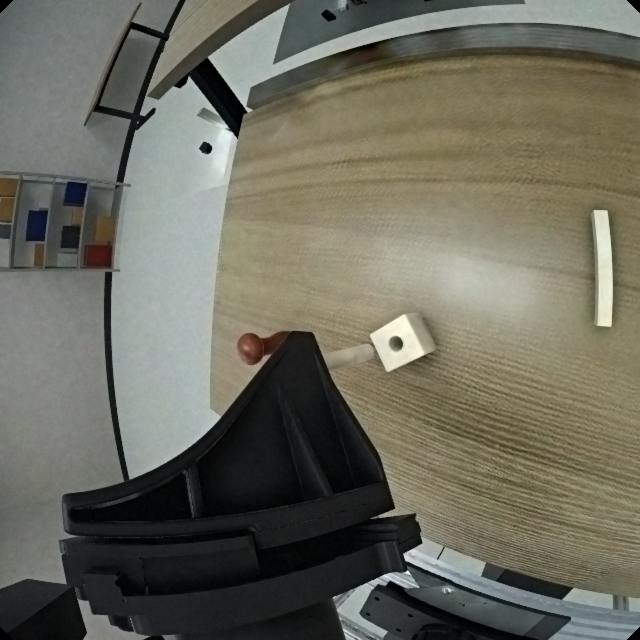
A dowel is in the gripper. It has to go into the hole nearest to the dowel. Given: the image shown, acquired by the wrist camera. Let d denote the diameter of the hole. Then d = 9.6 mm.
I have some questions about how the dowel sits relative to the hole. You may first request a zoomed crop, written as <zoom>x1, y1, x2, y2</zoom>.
<zoom>320, 280, 430, 390</zoom>
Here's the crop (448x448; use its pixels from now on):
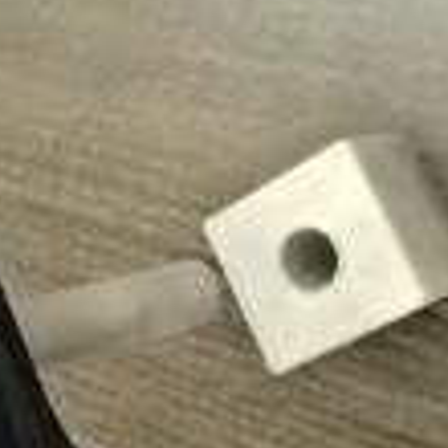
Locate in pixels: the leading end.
x=196, y=291
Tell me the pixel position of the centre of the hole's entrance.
x=308, y=260
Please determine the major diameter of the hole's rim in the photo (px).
64 px
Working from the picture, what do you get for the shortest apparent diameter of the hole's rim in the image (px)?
58 px
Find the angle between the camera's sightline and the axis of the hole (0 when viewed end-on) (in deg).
25°
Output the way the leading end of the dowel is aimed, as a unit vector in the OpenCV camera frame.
[0.79, -0.12, 0.60]
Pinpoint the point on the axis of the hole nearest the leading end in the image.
x=197, y=292
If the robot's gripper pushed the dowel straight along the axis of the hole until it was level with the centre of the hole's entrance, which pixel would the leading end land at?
x=307, y=259
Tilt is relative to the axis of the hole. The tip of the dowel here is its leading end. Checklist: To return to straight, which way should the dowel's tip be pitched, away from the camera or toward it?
The tip should be pitched 15° away from the camera.
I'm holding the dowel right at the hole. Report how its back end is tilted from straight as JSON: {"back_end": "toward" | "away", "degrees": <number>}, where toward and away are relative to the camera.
{"back_end": "away", "degrees": 15}
